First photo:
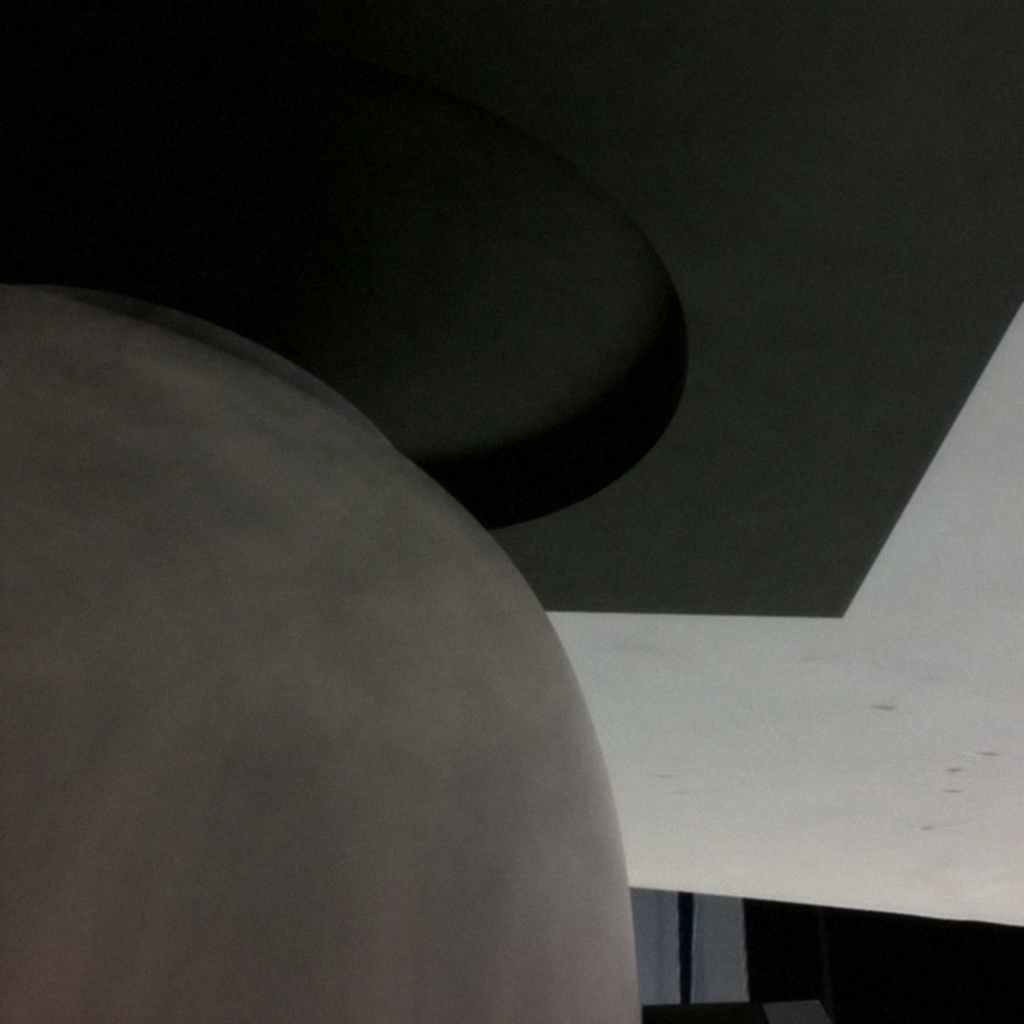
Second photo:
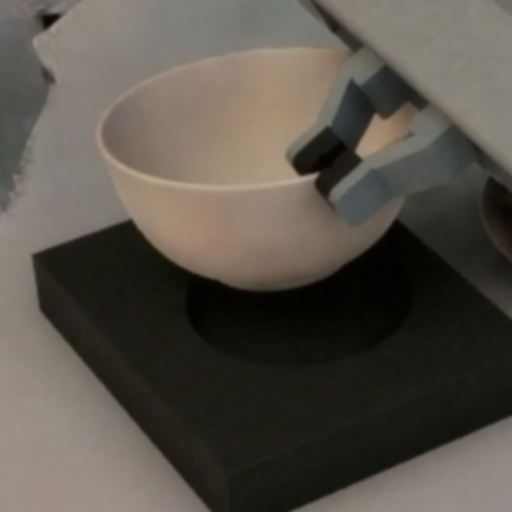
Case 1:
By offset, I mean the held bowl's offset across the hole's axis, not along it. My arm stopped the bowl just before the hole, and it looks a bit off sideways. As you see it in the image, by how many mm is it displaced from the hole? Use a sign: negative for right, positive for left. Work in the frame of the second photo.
+6.6 mm
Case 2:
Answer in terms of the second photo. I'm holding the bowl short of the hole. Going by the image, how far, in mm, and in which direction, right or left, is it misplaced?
6.6 mm, left
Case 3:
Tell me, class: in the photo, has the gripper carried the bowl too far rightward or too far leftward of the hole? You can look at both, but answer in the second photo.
It has carried it too far leftward.
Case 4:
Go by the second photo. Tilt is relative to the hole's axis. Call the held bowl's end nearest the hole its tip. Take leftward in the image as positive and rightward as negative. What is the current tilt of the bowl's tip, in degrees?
-3°
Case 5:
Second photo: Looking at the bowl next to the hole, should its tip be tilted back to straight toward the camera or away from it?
Its tip should be tilted back away from the camera.
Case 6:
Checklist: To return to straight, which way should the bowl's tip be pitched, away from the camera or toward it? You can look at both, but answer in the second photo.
The tip should be pitched 7° away from the camera.
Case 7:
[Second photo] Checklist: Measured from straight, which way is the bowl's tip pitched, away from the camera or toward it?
The tip is pitched 7° toward the camera.
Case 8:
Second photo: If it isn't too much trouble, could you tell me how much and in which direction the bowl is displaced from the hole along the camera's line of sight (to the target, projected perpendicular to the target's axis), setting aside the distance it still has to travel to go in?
11.7 mm away from the camera
